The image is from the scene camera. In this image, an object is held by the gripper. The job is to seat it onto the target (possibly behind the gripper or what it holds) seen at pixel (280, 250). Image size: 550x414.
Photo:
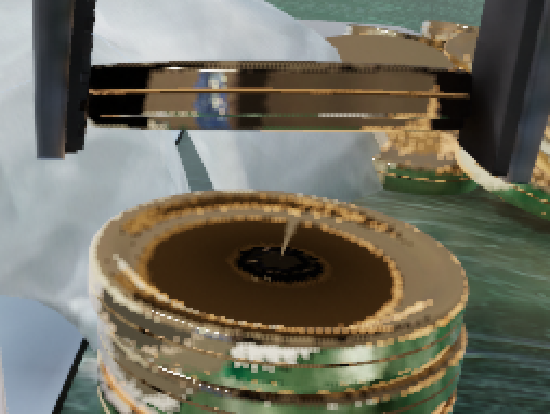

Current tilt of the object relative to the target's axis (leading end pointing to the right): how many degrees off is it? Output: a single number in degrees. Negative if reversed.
6

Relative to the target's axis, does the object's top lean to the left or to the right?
Left

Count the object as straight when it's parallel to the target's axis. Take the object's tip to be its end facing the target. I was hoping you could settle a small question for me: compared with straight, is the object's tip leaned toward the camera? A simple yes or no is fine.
Yes

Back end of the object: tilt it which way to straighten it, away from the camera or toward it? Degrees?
Toward the camera, 13°

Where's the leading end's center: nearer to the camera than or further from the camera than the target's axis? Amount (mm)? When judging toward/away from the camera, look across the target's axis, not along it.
Further, 6.2 mm

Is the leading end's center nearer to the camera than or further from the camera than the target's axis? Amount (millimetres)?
Further, 6.2 mm

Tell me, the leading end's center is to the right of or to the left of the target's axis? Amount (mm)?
Left, 4.0 mm

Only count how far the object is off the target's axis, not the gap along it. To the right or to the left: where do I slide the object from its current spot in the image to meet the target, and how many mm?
To the right, 4.0 mm

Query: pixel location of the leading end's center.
(275, 123)

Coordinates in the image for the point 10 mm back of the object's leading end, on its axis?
(276, 70)

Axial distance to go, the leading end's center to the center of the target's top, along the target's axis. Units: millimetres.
23.3 mm

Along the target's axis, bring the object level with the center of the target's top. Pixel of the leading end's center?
(261, 236)
